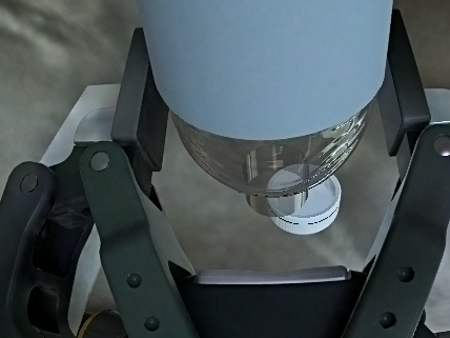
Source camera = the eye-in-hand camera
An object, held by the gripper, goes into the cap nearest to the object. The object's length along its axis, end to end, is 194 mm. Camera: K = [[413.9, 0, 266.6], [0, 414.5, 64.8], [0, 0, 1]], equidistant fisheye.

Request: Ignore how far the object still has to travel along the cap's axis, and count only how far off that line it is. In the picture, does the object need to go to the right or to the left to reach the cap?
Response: It needs to go to the right.
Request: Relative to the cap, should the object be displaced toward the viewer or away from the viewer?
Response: Away from the viewer
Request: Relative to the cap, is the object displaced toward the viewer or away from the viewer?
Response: Toward the viewer
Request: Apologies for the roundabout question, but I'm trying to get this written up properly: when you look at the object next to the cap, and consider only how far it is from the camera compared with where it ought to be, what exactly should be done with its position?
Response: Move it farther from the camera
